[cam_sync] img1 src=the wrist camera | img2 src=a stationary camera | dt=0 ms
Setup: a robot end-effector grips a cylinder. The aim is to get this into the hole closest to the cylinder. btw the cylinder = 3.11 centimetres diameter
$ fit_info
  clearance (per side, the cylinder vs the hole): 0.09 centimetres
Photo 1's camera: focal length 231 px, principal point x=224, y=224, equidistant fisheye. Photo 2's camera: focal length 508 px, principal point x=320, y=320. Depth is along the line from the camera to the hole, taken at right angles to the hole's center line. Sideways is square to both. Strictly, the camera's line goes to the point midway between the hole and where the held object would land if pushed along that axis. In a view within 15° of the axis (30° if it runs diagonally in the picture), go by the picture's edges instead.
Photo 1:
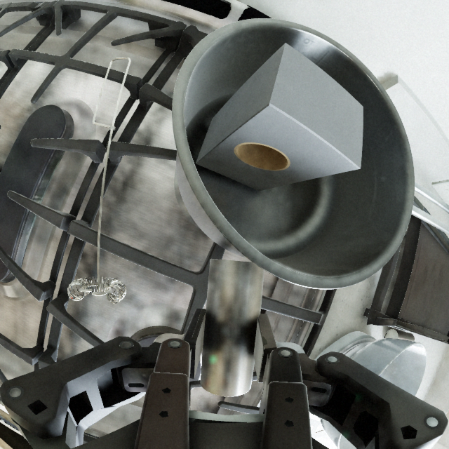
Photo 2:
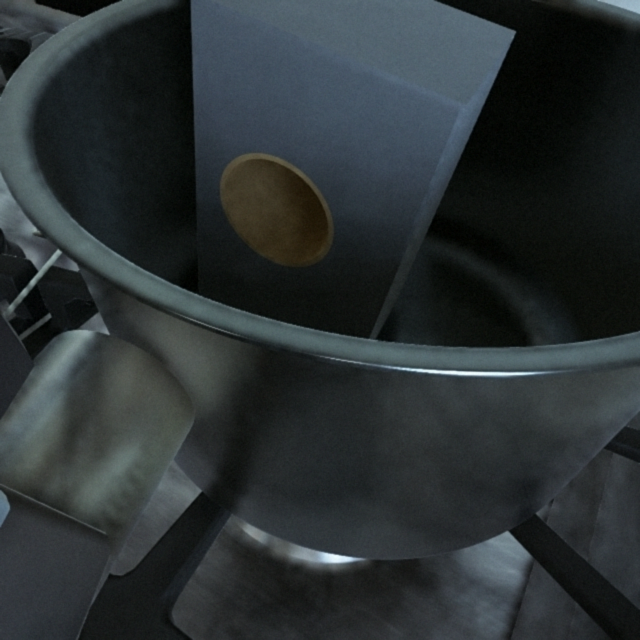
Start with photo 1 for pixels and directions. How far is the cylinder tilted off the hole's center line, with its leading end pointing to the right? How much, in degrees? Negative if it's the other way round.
-12
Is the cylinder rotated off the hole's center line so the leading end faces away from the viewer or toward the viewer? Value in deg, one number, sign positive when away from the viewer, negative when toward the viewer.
1
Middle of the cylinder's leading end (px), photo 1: x=237, y=261
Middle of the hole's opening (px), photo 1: x=261, y=157
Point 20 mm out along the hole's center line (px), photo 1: x=253, y=187
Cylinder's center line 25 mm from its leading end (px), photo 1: x=233, y=304
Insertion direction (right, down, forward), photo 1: [0.28, -0.95, 0.12]
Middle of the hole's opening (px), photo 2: x=274, y=214
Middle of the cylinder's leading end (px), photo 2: x=121, y=388
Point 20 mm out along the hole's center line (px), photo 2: x=235, y=256
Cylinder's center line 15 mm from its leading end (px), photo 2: x=75, y=452
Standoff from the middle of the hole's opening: 64.5 mm
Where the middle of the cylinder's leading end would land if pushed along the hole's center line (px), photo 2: x=282, y=214
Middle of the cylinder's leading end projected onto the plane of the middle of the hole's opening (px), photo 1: x=265, y=158
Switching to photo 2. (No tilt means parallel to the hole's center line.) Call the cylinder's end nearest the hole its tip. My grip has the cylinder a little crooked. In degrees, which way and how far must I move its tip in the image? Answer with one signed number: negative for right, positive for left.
-6°
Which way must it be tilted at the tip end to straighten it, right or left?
right
